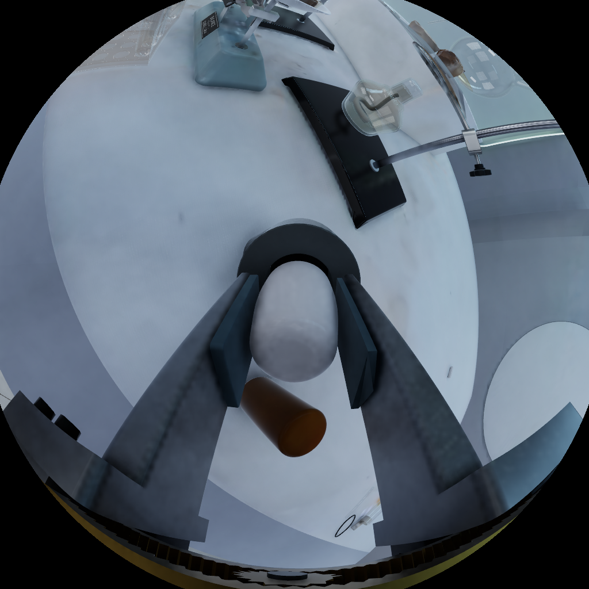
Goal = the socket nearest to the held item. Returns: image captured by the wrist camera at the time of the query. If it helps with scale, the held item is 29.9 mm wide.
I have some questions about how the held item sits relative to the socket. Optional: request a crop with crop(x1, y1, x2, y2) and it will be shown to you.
crop(190, 210, 400, 420)
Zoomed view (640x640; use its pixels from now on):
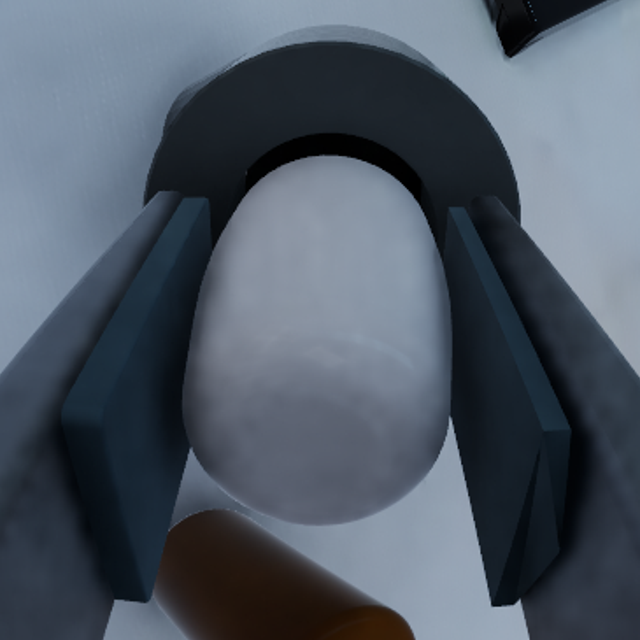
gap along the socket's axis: 1.2 mm
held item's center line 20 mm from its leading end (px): x=323, y=319
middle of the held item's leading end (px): x=329, y=255
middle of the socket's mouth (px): x=330, y=238
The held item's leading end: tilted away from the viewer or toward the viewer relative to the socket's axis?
away
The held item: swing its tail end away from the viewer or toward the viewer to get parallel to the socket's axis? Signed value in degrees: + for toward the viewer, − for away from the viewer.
-2
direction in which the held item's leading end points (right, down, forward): [0.05, -0.37, 0.93]
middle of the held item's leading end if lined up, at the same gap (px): x=330, y=241
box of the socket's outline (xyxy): [224, 132, 437, 331]
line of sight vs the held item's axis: 22°
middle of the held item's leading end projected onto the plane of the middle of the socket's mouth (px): x=329, y=252
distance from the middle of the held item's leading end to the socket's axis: 2.2 mm
